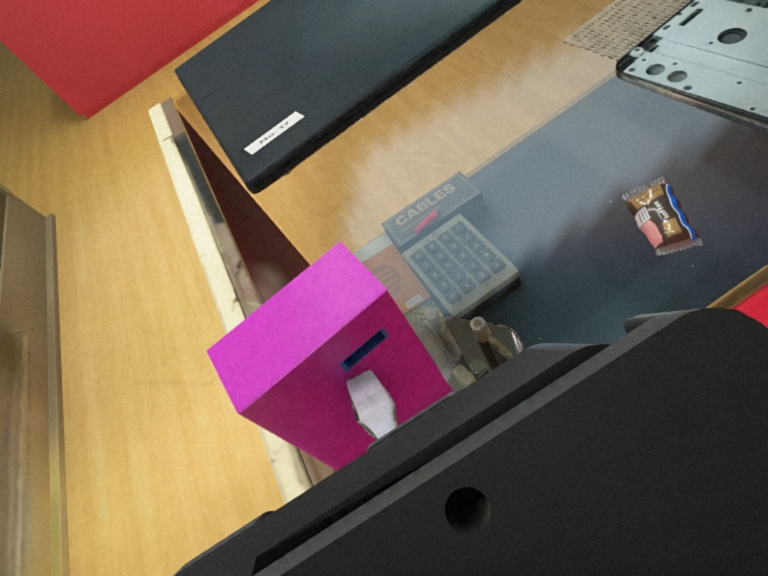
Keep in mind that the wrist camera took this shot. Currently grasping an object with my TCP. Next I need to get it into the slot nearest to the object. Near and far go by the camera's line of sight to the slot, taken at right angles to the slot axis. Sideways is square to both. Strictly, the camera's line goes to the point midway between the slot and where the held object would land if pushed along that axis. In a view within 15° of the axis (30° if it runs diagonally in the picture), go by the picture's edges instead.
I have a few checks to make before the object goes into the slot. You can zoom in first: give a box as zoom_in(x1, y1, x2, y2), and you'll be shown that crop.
zoom_in(300, 310, 450, 460)
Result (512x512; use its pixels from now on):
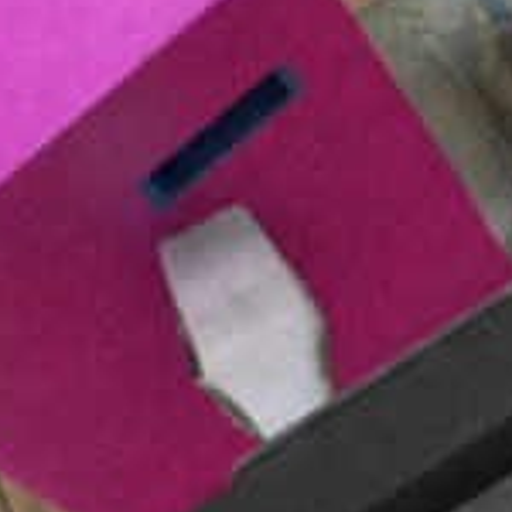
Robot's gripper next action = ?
Tilt the object's tail end 9 degrees right, pivoting on its leading end. Roll it 7 degrees counterclockwise, as seen from its tail end. Move the object 7.3 mm right and 6.7 mm towards the camera. Then slide it straight in.
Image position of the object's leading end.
(196, 219)
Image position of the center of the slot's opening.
(220, 135)
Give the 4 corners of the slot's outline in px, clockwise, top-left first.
(145, 178), (274, 69), (293, 94), (167, 200)
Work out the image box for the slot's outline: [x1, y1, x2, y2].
[145, 69, 293, 200]
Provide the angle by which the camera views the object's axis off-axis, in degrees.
55 degrees
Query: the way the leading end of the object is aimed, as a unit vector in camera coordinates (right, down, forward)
[-0.41, -0.62, 0.67]
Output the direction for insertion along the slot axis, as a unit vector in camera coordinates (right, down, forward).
[-0.54, -0.56, 0.63]
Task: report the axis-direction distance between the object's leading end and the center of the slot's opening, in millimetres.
1.8 mm
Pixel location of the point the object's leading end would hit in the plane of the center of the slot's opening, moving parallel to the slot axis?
(188, 208)
